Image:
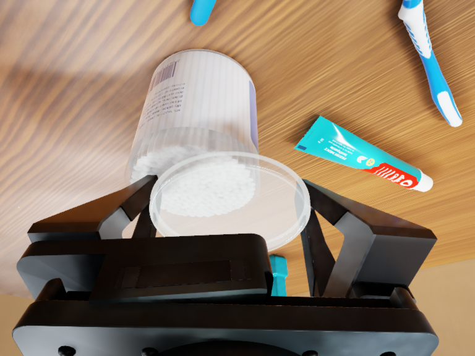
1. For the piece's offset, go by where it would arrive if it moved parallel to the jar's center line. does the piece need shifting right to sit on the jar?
no
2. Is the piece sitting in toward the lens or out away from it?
in
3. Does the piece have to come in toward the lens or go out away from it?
out
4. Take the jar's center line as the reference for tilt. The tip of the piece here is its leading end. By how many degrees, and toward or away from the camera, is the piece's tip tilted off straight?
7 degrees, away from the camera.
